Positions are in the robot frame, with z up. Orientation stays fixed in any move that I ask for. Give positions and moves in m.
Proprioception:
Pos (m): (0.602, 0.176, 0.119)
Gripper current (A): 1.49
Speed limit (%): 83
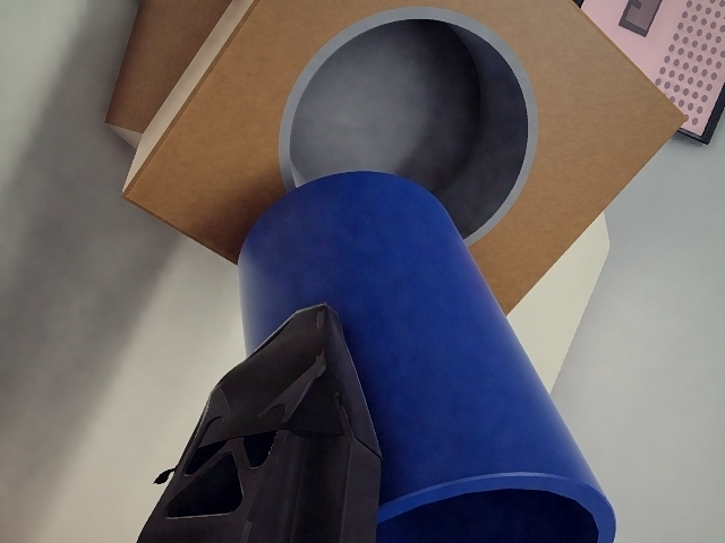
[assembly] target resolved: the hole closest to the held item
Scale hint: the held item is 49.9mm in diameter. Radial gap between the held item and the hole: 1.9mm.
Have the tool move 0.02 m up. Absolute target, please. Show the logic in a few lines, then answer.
Now at (0.602, 0.176, 0.119)
Move by (0.000, 0.000, 0.020)
x: 0.602 + 0.000 = 0.602
y: 0.176 + 0.000 = 0.176
z: 0.119 + 0.020 = 0.139
Answer: (0.602, 0.176, 0.139)
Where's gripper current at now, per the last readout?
1.49 A
